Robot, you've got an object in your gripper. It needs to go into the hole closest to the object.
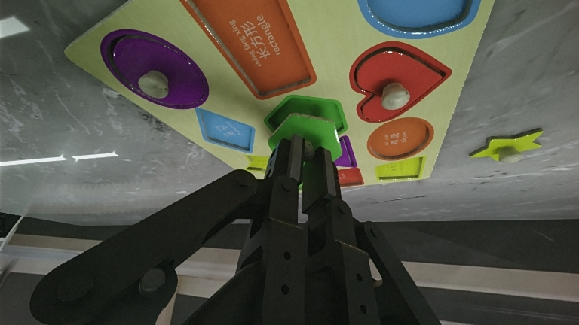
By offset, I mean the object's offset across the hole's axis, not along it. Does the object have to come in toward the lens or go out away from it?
in

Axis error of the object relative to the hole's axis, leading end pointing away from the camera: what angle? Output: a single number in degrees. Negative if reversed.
21

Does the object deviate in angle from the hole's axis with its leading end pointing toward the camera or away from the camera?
away

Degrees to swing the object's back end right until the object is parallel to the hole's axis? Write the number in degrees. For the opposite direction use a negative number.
0

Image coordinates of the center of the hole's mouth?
[306, 125]

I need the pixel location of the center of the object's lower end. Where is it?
[305, 144]

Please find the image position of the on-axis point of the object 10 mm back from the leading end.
[305, 154]

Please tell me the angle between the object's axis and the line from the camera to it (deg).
36

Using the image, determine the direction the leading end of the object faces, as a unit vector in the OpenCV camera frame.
[0.06, -0.66, 0.75]

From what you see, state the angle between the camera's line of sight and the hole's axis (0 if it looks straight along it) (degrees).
52

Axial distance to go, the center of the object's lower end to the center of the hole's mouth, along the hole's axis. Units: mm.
13.8 mm

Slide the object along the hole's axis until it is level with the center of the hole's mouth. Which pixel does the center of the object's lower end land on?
[305, 128]

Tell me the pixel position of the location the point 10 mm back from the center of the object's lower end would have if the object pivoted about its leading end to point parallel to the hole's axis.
[305, 157]
